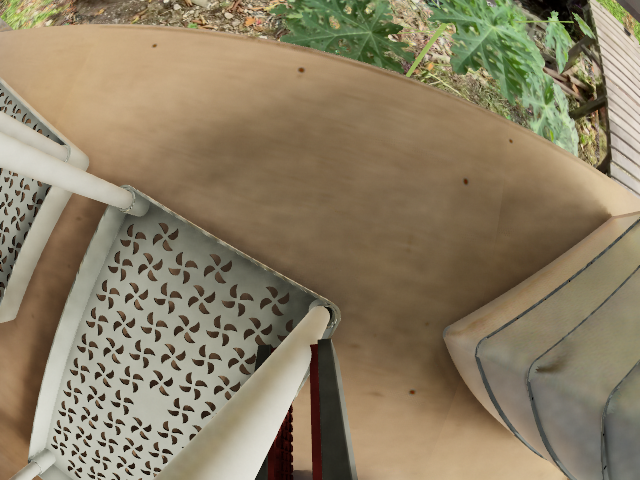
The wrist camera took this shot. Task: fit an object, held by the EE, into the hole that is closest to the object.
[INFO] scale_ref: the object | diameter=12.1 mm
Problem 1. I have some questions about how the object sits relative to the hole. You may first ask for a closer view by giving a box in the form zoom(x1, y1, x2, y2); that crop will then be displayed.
zoom(280, 280, 380, 380)
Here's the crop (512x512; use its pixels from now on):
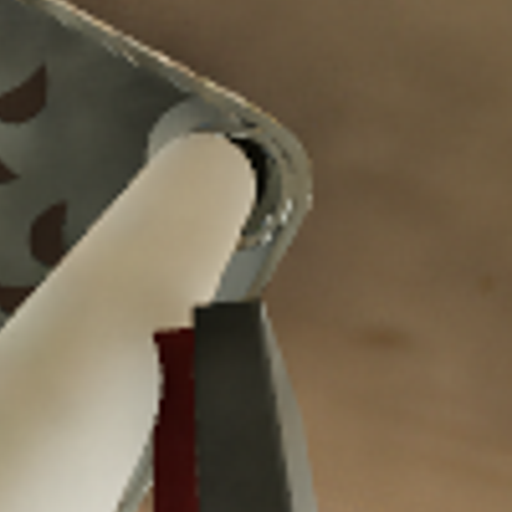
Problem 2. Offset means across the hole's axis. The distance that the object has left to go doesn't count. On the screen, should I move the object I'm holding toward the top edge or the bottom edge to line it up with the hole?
bottom
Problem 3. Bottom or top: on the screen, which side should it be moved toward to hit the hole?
bottom
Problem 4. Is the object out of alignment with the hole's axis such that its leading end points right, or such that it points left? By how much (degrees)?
Right, 11.5 degrees
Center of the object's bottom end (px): [201, 186]
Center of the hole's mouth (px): [226, 187]
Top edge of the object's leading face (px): [201, 132]
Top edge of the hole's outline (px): [226, 135]
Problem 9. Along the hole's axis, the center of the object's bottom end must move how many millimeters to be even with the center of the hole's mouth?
Hard to tell when looking along the axis: probably 0 to 19 mm. A side view would settle it.
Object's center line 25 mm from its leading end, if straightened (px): [224, 230]
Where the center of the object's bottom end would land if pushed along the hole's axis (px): [194, 172]
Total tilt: 11.6 degrees
